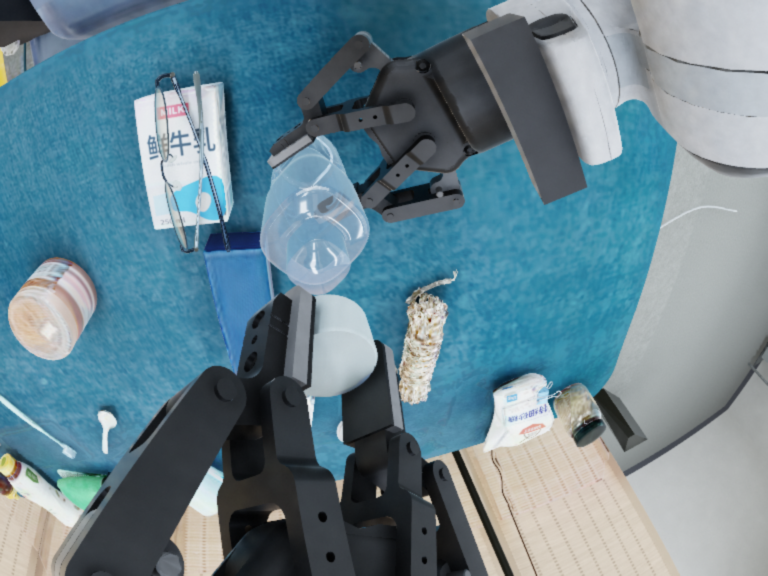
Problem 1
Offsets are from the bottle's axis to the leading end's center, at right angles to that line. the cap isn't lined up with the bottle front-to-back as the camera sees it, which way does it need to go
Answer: forward, toward the camera

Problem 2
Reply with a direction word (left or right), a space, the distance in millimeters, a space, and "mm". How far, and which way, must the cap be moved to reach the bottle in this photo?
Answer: right 1.8 mm
